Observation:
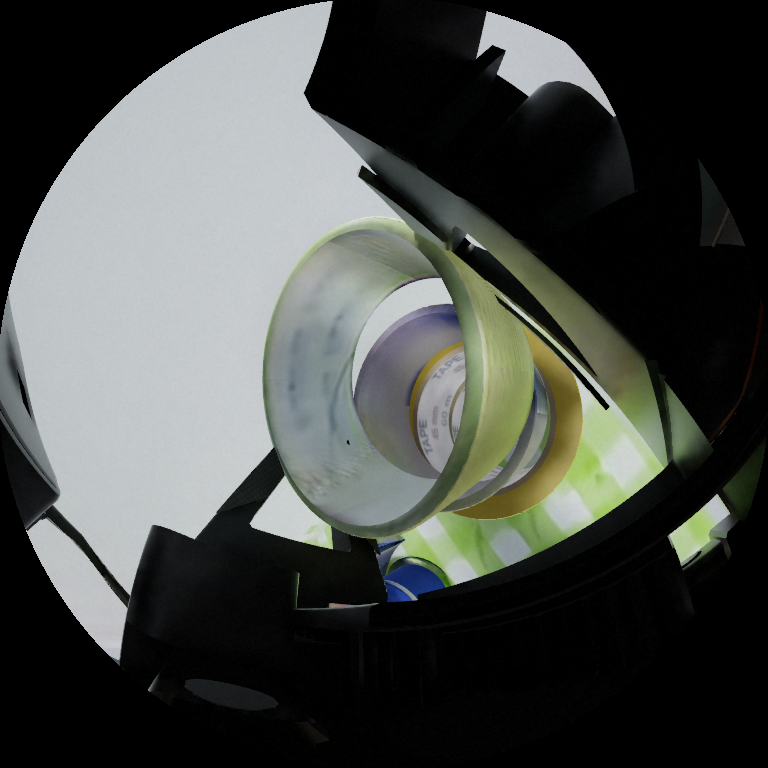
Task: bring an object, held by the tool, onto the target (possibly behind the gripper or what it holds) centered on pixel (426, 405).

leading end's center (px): (420, 378)
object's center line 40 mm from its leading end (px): (332, 376)
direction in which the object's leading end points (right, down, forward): [0.67, -0.01, 0.74]

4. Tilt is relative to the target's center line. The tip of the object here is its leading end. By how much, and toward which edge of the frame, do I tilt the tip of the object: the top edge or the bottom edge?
8° toward the bottom edge

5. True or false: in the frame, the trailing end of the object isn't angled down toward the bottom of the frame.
False
